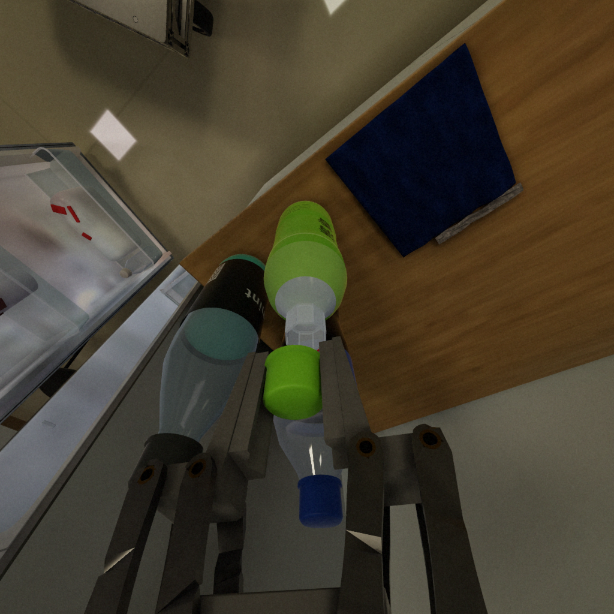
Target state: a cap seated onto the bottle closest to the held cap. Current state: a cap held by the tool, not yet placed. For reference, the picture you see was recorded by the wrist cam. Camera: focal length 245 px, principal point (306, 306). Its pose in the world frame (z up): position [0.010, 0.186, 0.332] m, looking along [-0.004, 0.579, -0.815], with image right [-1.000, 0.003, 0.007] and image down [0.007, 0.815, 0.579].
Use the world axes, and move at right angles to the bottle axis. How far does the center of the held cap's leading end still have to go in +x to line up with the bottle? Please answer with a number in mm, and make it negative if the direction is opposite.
-5.7
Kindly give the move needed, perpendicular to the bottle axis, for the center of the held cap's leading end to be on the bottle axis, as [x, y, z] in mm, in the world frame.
[-5.7, -0.2, 0.0]
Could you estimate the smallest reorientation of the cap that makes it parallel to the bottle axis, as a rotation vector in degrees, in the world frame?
[2, 1, 0]
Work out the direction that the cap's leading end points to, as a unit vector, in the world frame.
[0.02, -0.03, -1.00]
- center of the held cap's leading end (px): (295, 366)
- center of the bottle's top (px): (305, 338)
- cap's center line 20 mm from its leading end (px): (294, 399)
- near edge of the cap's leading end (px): (295, 344)
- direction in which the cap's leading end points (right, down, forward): [-0.02, -0.60, 0.80]
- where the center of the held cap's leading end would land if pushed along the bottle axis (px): (296, 338)
